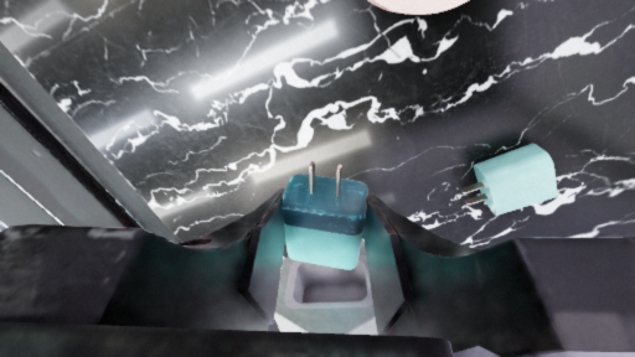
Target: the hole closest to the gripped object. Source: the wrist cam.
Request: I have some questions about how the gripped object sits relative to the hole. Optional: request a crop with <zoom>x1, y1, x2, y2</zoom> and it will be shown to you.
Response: <zoom>250, 110, 480, 340</zoom>
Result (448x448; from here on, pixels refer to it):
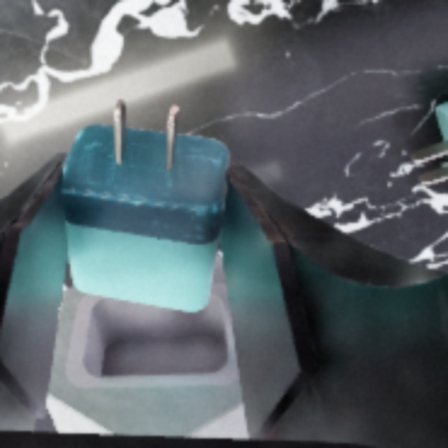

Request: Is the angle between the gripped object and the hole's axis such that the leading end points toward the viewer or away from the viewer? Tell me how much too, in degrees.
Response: away, 8 degrees

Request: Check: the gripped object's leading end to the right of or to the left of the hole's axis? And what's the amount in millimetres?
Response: right, 1 mm

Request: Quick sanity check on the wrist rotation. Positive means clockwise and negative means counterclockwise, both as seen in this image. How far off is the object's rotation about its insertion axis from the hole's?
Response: 9°

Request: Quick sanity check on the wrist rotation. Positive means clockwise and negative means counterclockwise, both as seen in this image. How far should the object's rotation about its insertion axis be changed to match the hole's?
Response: -9°

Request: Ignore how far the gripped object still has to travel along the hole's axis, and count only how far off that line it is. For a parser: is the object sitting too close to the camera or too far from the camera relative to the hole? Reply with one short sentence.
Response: It is too far from the camera.

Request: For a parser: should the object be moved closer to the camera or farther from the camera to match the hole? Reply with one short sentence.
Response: It should be moved closer to the camera.

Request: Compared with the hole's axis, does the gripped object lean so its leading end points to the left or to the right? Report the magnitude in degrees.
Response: left, 7 degrees

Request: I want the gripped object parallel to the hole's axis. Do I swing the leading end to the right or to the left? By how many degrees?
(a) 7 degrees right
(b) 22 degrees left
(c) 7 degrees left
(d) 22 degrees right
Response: a

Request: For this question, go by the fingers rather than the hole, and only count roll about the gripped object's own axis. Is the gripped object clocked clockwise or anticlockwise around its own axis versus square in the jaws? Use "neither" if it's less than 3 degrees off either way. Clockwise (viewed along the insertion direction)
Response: clockwise
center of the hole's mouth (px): [155, 331]
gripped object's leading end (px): [144, 270]
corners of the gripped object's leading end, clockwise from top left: [93, 230], [212, 249], [204, 317], [71, 293]
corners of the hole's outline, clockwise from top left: [93, 297], [222, 290], [230, 373], [80, 377]
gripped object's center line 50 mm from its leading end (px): [145, 144]
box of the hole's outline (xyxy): [80, 290, 230, 377]
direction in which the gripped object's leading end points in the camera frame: [0.01, 0.78, 0.62]
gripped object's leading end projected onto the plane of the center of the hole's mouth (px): [155, 325]
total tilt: 11 degrees
